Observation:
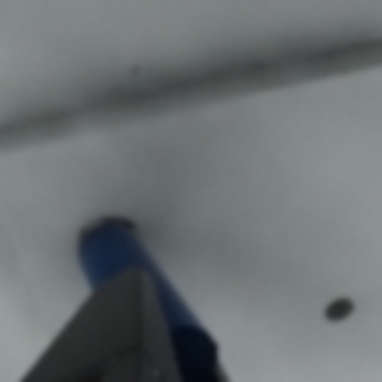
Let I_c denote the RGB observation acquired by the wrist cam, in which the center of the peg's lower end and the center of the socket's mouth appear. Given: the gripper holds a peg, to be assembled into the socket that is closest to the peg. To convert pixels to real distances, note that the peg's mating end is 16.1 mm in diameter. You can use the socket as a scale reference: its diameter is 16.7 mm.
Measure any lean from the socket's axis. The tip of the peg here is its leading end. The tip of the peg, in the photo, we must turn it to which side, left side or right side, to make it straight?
right

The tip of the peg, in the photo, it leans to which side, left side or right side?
left

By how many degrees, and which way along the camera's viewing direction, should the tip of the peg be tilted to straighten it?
13.1° toward the camera

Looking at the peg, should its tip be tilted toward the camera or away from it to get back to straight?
toward
